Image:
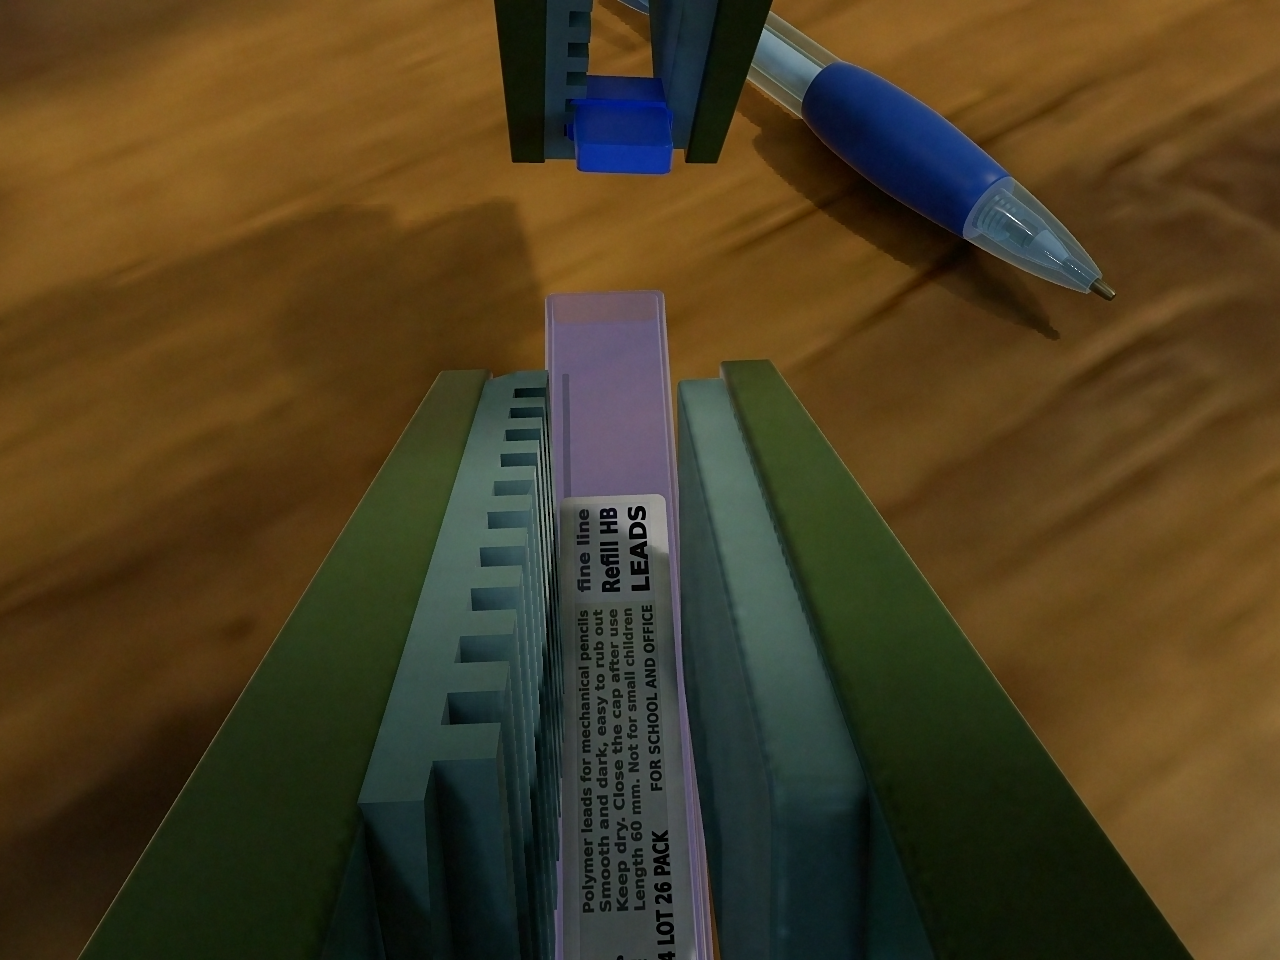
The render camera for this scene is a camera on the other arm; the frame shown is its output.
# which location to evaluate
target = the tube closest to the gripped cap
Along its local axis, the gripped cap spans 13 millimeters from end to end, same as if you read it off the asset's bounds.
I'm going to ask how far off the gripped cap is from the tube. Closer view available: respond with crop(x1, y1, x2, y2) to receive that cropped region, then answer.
crop(370, 0, 800, 430)
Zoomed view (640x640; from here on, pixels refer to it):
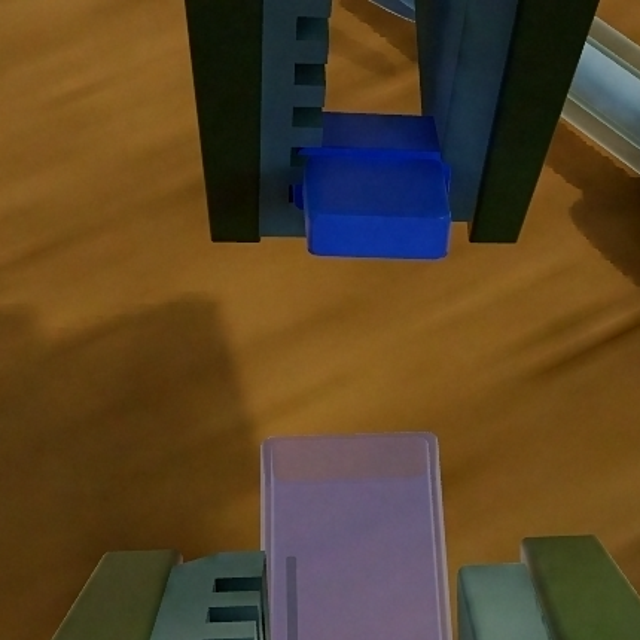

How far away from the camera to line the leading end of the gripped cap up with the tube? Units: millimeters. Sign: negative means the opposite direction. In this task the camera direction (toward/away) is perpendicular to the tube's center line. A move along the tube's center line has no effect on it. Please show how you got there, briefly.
Leading end at (379, 237), tube at (350, 459)
Gap along the axis ≈ 16.6 mm
Pushed straight in, it lands at (390, 428)
Its miss has a component of 29.1 px closer to the camera
Scale that way ≈ 11.23 px/mm
Offset = 29.1 / 11.23 = 2.6 mm
So: 2.6

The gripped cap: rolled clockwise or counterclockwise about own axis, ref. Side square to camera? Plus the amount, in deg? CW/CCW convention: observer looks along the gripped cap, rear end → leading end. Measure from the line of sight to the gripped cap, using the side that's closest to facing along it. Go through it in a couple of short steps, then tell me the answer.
Across its leading end, its midline runs from (307, 235) to (450, 239)
Square to the camera, that would run from (308, 246) to (450, 227)
So it's rolled about 11° counterclockwise
So: counterclockwise, 11°

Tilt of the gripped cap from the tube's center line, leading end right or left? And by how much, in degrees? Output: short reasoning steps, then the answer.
Leading end at (379, 237)
10 mm back along its center line: (370, 162)
If it were straight, that would be at (374, 136)
The difference has a component of 5.0 px left
At about 14.6 px/mm, that's 5.0 / 14.6 = 0.3 mm
Its rear end leans asin(0.3 / 10) = 2° that way, so its leading end points right
So: right, 2°

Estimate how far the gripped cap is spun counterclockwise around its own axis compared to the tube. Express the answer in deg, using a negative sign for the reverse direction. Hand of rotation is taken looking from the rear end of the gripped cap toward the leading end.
6

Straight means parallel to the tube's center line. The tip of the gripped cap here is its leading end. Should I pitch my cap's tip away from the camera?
Yes.

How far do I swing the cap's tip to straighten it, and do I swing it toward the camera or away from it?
11°, away from the camera
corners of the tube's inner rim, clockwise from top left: (269, 441), (428, 435), (427, 476), (274, 482)
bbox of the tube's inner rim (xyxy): [269, 435, 428, 482]
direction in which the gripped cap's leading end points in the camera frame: [0.08, 0.71, -0.70]
